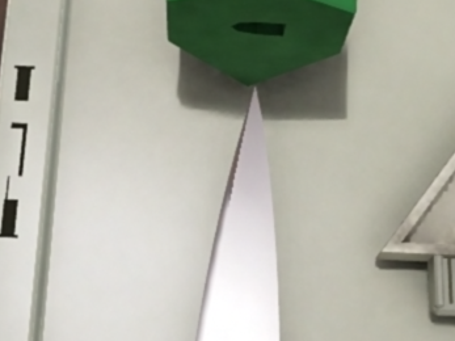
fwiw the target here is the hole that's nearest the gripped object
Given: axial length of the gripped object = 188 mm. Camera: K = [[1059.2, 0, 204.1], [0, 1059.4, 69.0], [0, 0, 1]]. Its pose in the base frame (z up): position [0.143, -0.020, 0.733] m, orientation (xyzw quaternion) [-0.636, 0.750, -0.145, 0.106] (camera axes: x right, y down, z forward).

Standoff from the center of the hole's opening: 11.8 mm
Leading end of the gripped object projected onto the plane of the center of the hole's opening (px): (258, 30)

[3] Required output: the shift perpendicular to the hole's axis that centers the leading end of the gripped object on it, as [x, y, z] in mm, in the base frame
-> [0.1, 0.2, 1.0]

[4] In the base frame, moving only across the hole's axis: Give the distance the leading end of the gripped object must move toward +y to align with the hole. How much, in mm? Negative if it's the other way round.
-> +0.2
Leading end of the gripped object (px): (255, 87)

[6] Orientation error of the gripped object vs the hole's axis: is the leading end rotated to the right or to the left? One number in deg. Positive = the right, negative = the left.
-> +1

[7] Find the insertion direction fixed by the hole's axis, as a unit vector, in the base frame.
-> [0.97, -0.23, 0.00]

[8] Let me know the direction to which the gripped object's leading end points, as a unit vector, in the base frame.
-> [0.96, -0.26, -0.07]
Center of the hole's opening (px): (257, 28)
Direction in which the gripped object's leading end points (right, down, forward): [0.09, -0.90, 0.42]

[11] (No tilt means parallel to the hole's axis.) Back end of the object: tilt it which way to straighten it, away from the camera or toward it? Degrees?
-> Away from the camera, 4°

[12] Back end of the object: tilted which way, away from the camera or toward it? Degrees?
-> Toward the camera, 4°
